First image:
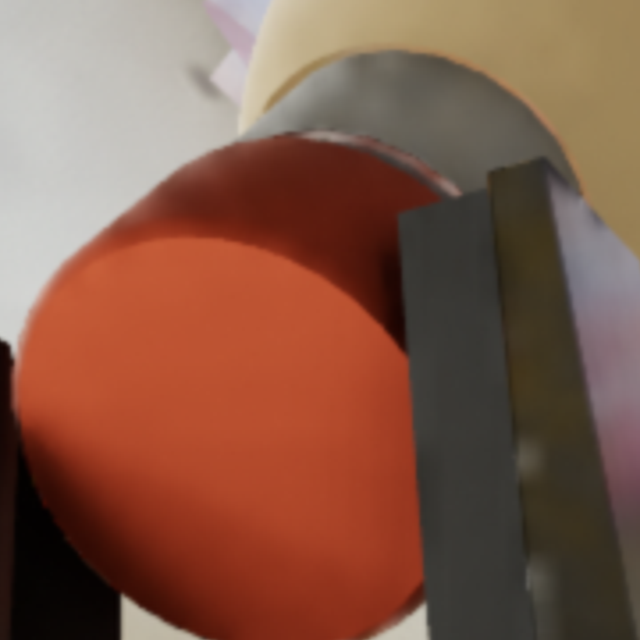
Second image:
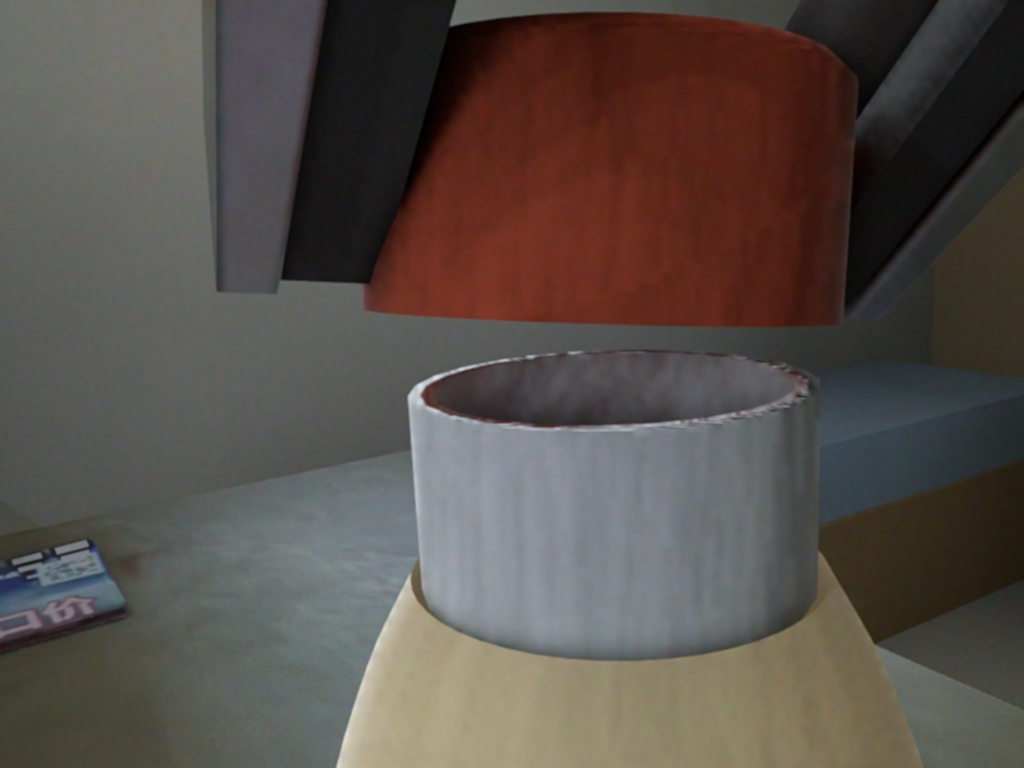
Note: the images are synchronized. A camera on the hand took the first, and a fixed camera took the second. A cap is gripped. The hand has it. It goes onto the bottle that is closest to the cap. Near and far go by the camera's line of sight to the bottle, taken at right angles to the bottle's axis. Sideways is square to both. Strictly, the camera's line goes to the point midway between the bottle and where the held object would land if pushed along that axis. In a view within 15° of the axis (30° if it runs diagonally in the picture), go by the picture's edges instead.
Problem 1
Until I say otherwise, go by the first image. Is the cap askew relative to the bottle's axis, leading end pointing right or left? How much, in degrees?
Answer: 1° left

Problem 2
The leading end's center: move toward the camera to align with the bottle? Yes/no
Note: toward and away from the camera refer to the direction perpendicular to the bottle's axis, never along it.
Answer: Yes

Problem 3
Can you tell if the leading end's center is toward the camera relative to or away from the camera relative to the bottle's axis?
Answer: Away

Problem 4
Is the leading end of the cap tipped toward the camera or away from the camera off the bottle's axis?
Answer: Away

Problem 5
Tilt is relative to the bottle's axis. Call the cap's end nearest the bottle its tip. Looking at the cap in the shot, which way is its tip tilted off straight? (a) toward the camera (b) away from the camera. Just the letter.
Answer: b
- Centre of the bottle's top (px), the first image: [346, 300]
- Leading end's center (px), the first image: [307, 348]
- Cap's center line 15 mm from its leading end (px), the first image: [247, 424]
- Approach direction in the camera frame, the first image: [0.43, -0.43, 0.79]
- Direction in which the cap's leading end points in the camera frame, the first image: [0.36, -0.37, 0.86]
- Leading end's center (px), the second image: [597, 314]
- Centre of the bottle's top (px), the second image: [610, 382]
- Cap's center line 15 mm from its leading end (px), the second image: [603, 136]
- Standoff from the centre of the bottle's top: 6.4 mm
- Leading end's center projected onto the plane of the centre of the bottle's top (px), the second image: [599, 386]
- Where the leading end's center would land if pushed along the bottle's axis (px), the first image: [335, 315]

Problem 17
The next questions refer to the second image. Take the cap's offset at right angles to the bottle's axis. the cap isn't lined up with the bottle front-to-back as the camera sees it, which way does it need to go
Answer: back, away from the camera

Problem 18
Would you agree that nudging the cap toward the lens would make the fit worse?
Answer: Yes

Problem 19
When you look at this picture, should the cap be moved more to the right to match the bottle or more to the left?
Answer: right

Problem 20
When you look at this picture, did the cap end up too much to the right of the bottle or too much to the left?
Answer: left
